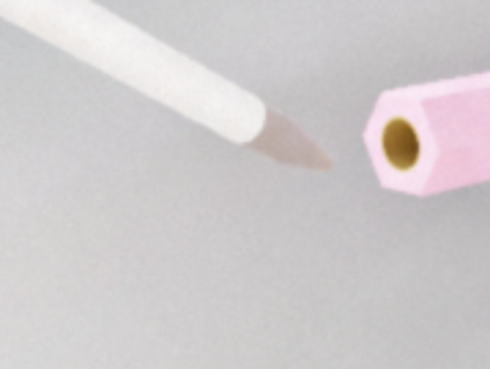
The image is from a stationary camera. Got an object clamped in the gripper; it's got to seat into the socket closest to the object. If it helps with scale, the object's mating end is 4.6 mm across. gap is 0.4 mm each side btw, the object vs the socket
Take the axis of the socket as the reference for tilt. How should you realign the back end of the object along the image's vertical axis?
Tilt it down

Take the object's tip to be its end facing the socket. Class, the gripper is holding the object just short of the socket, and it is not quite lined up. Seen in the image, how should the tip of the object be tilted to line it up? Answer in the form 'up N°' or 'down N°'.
up 26°

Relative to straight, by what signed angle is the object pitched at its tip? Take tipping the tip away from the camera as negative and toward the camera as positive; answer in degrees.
-17°

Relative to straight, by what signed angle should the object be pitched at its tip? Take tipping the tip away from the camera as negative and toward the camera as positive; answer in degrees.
+17°

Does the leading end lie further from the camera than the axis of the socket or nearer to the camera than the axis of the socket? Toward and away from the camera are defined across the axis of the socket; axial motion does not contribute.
nearer

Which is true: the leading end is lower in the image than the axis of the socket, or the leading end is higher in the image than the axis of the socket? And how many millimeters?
lower, 0.6 mm

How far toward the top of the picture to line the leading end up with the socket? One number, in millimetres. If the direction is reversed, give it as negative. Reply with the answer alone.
0.6

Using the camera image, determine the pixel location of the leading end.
(329, 166)

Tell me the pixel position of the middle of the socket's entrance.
(400, 144)

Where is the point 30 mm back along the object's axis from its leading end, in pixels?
(126, 52)

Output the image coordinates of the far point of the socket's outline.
(383, 148)

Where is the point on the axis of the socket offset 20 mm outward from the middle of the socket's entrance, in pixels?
(251, 176)

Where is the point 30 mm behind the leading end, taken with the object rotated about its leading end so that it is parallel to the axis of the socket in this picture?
(72, 222)

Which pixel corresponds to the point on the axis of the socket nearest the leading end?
(317, 162)

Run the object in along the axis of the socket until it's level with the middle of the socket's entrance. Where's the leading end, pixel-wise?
(412, 148)
